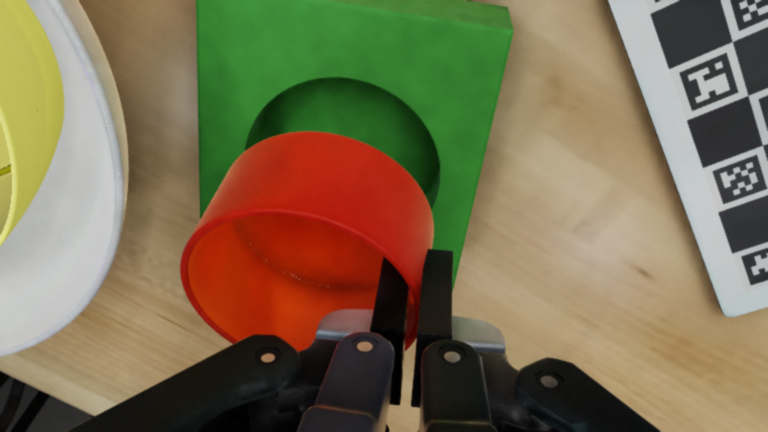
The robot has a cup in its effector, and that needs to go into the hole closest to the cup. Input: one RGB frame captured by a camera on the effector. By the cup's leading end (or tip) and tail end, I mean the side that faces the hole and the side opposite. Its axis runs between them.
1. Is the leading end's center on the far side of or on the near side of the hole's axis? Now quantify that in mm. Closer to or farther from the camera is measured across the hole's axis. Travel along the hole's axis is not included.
Near side, 2.8 mm
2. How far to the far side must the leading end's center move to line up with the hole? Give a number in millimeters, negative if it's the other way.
+2.8
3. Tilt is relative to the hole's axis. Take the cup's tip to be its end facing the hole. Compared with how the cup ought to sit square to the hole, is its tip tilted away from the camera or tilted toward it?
Toward it
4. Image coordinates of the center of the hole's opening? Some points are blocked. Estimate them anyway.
(341, 173)
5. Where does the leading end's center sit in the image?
(329, 214)
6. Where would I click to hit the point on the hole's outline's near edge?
(373, 84)
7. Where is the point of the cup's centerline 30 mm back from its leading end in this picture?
(303, 292)
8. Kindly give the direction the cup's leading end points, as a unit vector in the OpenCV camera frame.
[0.16, -0.67, 0.72]
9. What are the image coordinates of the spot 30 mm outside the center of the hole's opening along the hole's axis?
(324, 218)
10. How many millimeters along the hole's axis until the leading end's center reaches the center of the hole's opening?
31.4 mm
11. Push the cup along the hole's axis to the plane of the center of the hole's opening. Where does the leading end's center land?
(346, 167)
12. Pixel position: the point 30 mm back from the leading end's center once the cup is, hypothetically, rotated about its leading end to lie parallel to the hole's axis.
(307, 273)
